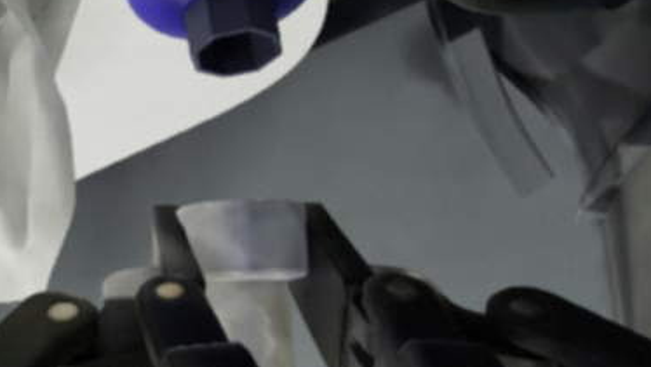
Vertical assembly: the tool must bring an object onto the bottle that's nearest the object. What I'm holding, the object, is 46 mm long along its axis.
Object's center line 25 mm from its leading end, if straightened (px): [258, 322]
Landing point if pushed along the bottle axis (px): [215, 67]
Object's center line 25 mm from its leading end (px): [247, 324]
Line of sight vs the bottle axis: 60 degrees
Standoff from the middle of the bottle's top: 36.9 mm

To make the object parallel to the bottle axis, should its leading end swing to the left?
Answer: Yes

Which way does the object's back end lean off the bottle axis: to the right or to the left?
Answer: Left
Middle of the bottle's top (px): [236, 54]

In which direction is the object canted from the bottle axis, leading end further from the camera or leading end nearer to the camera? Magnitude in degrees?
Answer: Nearer, 10 degrees
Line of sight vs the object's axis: 82 degrees
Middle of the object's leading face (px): [239, 208]
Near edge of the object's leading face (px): [235, 199]

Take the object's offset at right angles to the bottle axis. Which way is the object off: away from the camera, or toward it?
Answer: away

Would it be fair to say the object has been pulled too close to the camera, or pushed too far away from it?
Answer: pushed
